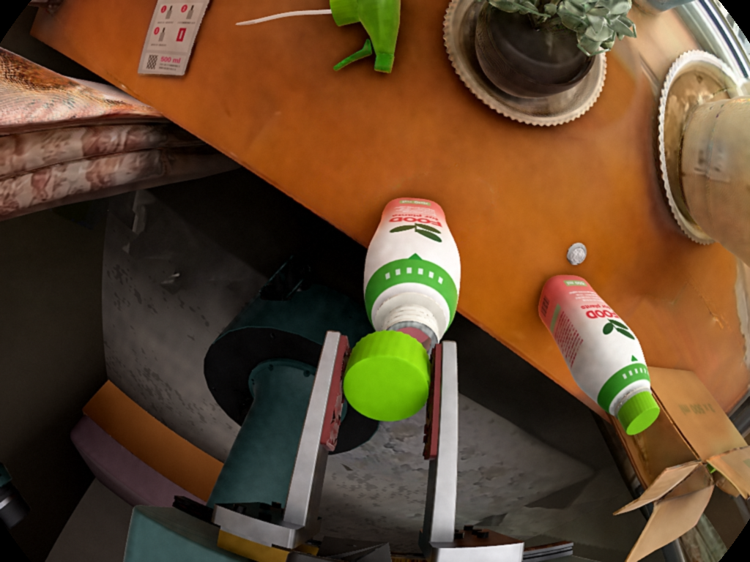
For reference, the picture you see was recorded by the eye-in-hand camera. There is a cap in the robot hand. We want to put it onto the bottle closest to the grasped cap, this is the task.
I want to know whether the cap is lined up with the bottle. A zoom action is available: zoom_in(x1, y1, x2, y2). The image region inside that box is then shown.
zoom_in(300, 260, 480, 440)
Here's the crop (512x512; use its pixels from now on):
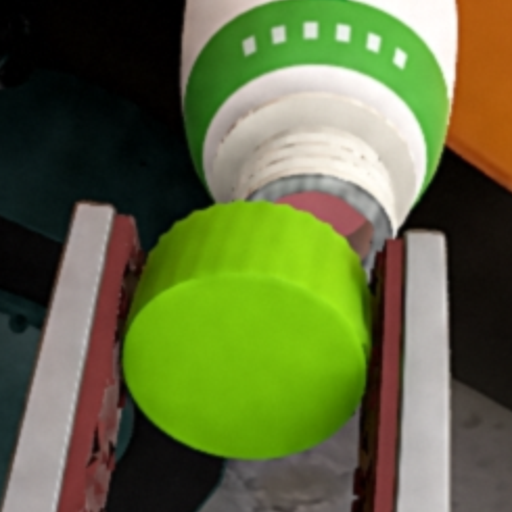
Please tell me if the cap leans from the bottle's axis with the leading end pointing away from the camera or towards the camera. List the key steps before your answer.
If it were straight, the cap would be seen about 43° from end-on
It's seen about 35° from end-on
Its back end leans 43 - 35 = 8° towards the camera, so its leading end points away from the camera
Answer: Away
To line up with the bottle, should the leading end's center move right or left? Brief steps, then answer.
Leading end at (254, 300), bottle at (311, 241)
Gap along the axis ≈ 17.2 mm
Pushed straight on, it lands at (263, 225)
Its miss has a component of 48.7 px left
Scale that way ≈ 6.56 px/mm
Offset = 48.7 / 6.56 = 7.4 mm
Answer: Right
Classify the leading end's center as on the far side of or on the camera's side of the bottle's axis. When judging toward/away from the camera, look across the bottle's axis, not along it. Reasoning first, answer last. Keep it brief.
Leading end at (254, 300), bottle at (311, 241)
Gap along the axis ≈ 17.2 mm
Pushed straight on, it lands at (263, 225)
Its miss has a component of 12.4 px towards the camera
Scale that way ≈ 5.14 px/mm
Offset = 12.4 / 5.14 = 2.4 mm
Answer: Camera's side
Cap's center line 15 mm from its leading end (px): (243, 369)
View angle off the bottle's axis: 38°
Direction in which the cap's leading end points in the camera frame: [0.13, -0.32, 0.94]
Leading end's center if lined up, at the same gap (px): (307, 317)
